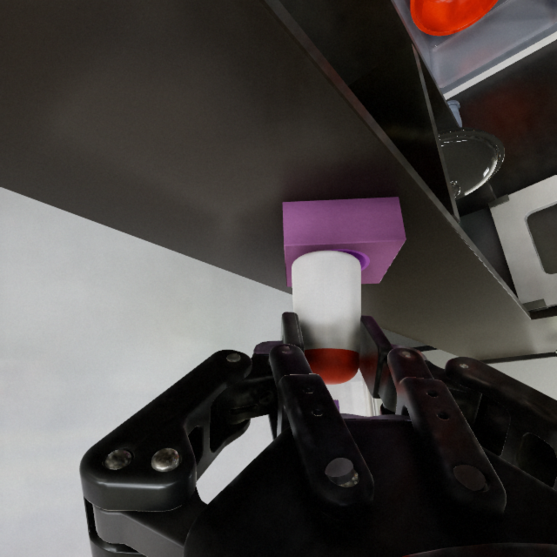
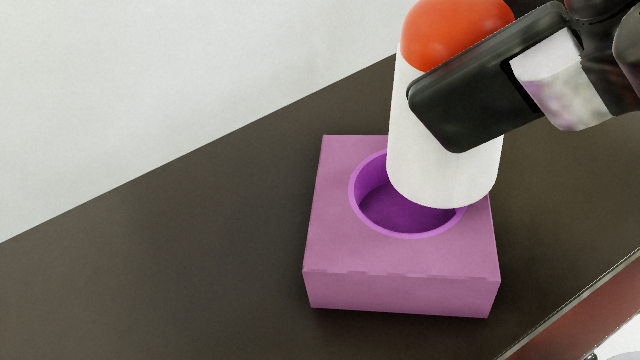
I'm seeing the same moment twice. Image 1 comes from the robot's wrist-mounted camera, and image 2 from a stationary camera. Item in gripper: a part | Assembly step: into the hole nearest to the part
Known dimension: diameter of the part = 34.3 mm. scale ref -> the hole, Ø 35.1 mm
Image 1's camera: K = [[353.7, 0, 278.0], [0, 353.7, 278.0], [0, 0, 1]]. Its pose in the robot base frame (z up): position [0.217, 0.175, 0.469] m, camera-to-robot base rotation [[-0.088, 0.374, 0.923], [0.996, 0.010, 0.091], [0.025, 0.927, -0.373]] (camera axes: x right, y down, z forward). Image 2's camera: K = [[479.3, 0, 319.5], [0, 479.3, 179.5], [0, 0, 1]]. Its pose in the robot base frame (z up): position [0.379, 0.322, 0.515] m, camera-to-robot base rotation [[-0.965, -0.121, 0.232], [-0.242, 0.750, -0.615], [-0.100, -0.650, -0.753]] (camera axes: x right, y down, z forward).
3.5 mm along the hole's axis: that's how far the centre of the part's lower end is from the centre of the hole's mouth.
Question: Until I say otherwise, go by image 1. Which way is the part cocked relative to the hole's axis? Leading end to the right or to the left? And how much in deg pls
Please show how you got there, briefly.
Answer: Leading end at (325, 263)
50 mm back along its center line: (327, 364)
If it were straight, that would be at (333, 364)
The difference has a component of 5.9 px to the left
At about 2.22 px/mm, that's 5.9 / 2.22 = 2.7 mm
Its back end leans asin(2.7 / 50) = 3° that way, so its leading end points to the right
Final answer: Right, 3°
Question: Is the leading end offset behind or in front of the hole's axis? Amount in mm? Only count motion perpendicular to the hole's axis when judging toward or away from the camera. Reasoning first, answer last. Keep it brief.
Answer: Image 1: leading end at (325, 263), hole at (332, 265)
Image 2: leading end at (439, 171), hole at (407, 188)
Let g be the gap along the axis, d the offset away from image 1's camera, and s the offset to the right in image 1
s ≈ -3.5 mm
In image 1 it looks -1.1 mm out along the axis: 0.92 g + 0.4 d = -1.1
In image 2 it looks 9.9 mm across the axis (right is positive): -0.99 d + 0.17 s = 9.9
Solving: g = 3.4 mm, d = -10.6 mm
Final answer: In front, 10.6 mm
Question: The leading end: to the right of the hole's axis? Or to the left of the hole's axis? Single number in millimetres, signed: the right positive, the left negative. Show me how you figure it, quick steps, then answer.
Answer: Leading end at (325, 263), hole at (332, 265)
Gap along the axis ≈ 3.5 mm
Pushed straight in, it lands at (325, 257)
Its miss has a component of 6.7 px to the left
Scale that way ≈ 1.93 px/mm
Offset = 6.7 / 1.93 = 3.5 mm
Final answer: -3.5
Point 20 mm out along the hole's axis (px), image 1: (335, 300)
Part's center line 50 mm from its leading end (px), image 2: (457, 30)
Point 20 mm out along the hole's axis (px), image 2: (410, 145)
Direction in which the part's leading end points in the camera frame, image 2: [0.09, 0.69, 0.72]
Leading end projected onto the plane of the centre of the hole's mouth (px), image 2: (438, 178)
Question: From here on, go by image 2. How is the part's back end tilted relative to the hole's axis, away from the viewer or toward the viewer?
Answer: Away
